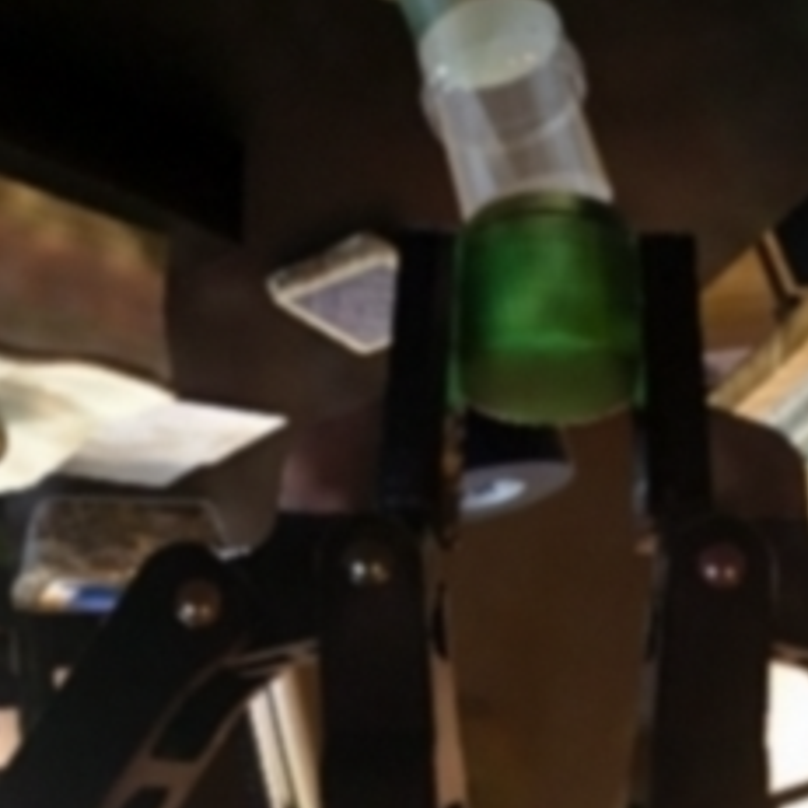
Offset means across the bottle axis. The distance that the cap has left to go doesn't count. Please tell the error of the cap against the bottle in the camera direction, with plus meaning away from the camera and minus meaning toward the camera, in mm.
+2.2 mm
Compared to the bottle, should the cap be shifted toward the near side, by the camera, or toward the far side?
Toward the near side, 2.2 mm.
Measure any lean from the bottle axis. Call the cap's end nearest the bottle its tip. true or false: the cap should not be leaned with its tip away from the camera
true
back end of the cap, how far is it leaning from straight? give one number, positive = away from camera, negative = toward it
-10°
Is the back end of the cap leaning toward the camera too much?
Yes
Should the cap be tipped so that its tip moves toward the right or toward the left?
Its tip should move toward the left.
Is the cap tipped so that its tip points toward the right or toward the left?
Its tip points toward the right.
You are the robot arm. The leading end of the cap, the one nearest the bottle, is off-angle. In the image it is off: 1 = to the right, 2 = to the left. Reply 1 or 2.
1
